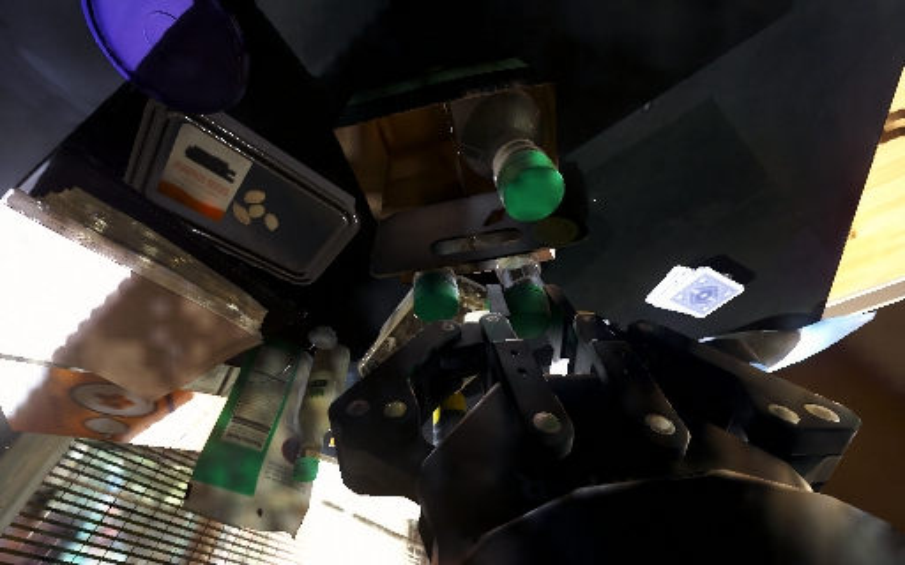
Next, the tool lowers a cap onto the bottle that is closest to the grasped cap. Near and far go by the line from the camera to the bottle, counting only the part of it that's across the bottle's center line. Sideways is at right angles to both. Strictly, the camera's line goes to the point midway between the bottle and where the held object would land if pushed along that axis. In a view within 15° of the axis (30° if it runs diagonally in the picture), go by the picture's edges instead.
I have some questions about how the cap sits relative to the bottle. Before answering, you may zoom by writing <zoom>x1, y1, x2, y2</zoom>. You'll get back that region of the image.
<zoom>420, 210, 600, 390</zoom>
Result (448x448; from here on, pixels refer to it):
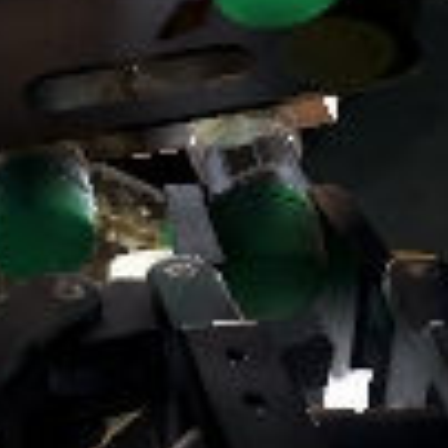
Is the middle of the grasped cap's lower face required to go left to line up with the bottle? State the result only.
No
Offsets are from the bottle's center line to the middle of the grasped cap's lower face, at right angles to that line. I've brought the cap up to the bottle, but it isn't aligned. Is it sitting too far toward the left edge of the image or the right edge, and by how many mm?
The left edge, 3.1 mm
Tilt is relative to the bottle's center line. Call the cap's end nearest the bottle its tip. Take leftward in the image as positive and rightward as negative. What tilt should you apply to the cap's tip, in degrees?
7°
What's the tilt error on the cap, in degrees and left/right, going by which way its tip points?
7° right
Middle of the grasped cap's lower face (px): (254, 219)
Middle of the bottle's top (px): (262, 198)
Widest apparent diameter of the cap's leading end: 122 px
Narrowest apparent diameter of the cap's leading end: 71 px
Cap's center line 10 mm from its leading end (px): (260, 258)
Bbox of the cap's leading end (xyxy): [194, 181, 315, 253]
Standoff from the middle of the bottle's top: 5.6 mm
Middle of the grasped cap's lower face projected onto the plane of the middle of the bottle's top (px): (248, 201)
